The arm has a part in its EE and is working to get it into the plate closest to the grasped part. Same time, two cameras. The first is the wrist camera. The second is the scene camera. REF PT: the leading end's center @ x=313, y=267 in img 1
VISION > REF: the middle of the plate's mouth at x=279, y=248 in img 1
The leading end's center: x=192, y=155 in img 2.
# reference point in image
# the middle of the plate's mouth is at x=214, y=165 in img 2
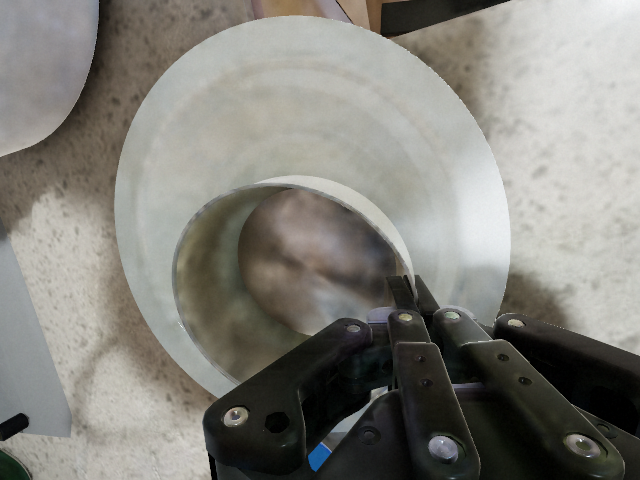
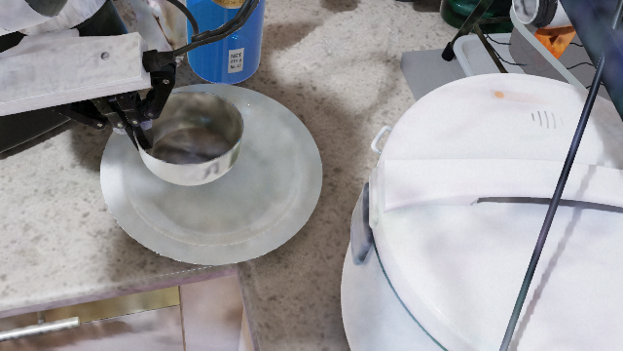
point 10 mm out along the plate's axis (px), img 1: x=271, y=252
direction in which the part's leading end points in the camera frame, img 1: [0.26, -0.37, 0.89]
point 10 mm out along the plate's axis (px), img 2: x=214, y=160
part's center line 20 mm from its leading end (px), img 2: x=190, y=141
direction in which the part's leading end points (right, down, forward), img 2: [-0.07, 0.68, 0.73]
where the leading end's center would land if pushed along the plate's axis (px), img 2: x=192, y=160
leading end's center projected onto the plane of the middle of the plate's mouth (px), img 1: x=318, y=262
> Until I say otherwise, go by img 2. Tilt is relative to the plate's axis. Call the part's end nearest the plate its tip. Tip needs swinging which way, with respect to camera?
Away from the camera.
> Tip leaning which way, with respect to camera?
Toward the camera.
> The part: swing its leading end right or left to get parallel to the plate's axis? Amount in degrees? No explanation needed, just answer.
3° left
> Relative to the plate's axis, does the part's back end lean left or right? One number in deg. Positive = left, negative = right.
3
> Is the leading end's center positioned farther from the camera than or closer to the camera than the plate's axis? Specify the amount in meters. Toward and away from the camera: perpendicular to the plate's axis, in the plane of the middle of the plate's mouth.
0.007 m farther
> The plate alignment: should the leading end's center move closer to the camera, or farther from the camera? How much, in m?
0.007 m closer
